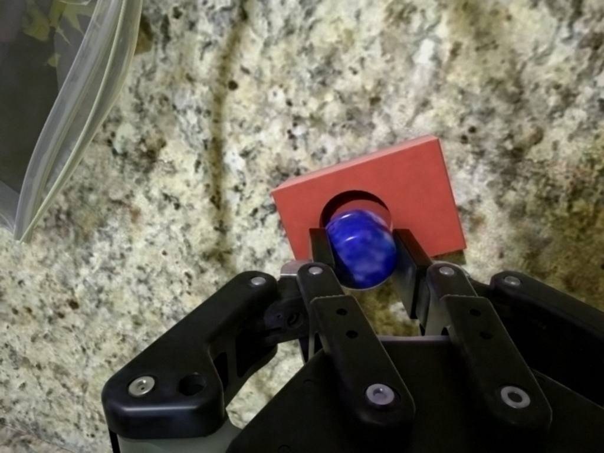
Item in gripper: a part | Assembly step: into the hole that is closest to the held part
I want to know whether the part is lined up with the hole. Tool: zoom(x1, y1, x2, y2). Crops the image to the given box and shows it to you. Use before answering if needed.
zoom(290, 170, 430, 310)
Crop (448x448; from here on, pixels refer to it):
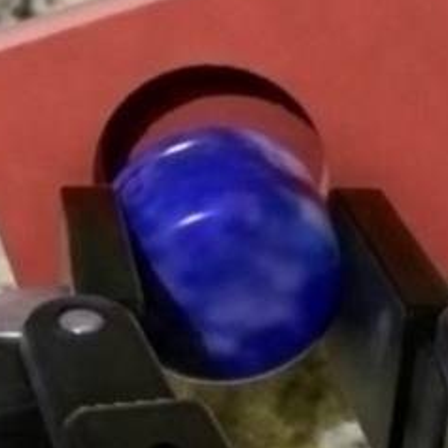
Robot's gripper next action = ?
Tilt the part's rear end 12 deg left and 14 deg closer to the camera, pivoting on its leading end. Move the part 3 mm closer to the camera. Then guide it straight in.
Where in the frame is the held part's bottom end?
(210, 222)
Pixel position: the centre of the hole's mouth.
(208, 179)
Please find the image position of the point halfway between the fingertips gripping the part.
(212, 251)
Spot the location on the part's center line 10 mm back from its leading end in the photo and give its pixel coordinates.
(220, 262)
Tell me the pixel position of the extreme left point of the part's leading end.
(100, 218)
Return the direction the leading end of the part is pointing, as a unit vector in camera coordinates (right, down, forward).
[-0.02, -0.51, 0.86]
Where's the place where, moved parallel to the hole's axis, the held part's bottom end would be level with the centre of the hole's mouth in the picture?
(213, 201)
